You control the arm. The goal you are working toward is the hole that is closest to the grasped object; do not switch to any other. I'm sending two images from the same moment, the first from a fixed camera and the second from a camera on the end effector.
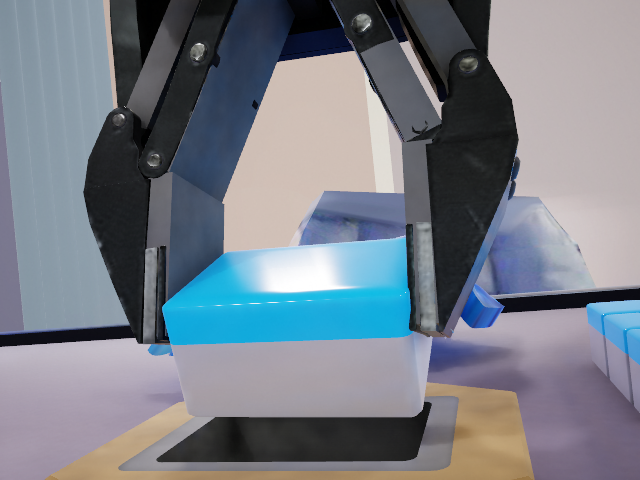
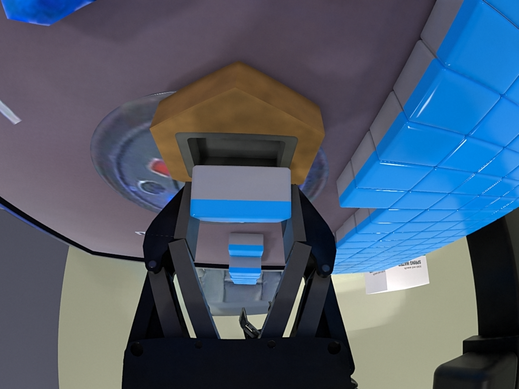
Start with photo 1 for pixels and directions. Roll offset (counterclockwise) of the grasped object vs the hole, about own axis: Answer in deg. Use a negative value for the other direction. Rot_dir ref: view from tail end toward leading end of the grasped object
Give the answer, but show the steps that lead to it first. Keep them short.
Across its leading end, its midline runs from [217, 376] to [429, 373]
Matched to the hole, that would run from [216, 377] to [429, 372]
So it's rolled about 1° clockwise
Answer: -1

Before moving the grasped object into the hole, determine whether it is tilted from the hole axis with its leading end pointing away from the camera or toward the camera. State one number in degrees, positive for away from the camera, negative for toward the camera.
16

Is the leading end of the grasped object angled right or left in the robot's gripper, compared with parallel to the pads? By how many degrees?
0°

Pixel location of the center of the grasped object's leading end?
[317, 375]

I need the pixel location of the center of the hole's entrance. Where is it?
[304, 429]

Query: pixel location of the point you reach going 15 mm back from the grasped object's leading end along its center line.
[307, 316]

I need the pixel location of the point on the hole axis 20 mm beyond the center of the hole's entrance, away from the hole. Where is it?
[295, 342]

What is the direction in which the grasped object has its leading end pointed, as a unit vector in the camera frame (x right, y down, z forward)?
[0.15, 0.95, 0.27]

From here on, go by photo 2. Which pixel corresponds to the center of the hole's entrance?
[236, 159]

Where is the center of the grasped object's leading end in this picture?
[241, 174]

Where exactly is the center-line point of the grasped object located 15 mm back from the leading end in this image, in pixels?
[241, 199]

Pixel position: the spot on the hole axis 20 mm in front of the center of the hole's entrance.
[234, 188]

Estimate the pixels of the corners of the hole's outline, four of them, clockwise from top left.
[186, 137], [286, 141], [277, 178], [197, 175]

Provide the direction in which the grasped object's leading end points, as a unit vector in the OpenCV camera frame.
[0.01, -0.99, 0.17]

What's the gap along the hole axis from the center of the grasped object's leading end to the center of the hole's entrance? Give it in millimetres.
11.8 mm

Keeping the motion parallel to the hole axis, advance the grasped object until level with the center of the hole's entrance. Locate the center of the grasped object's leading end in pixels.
[242, 157]

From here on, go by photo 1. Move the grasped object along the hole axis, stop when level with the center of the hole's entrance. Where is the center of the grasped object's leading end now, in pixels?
[323, 425]

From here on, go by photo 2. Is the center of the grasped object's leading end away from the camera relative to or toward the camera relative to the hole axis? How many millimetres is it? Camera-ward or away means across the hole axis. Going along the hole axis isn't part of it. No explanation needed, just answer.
toward, 2.5 mm

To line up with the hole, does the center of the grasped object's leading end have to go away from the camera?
yes

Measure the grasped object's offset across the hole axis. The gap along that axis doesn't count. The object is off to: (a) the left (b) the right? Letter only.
b
